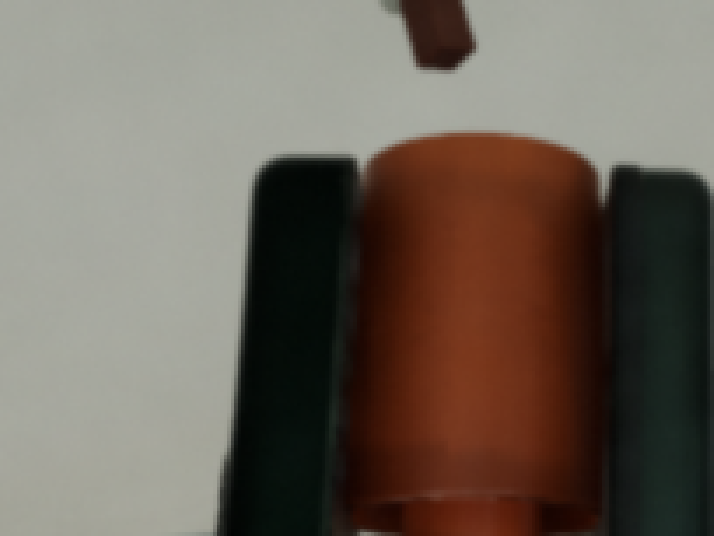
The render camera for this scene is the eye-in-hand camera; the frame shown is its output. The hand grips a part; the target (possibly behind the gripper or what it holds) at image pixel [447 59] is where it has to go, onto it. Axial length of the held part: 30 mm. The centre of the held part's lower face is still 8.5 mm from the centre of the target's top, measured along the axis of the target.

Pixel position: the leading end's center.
x=481, y=176
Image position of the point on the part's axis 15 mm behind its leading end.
x=476, y=370
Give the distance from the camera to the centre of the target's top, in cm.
12.2 cm
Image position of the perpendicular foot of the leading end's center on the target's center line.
x=476, y=159
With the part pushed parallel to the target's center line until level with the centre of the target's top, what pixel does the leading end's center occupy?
x=453, y=79
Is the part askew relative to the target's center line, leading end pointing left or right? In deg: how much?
16 degrees right
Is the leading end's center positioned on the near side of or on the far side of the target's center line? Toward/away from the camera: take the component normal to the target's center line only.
Far side
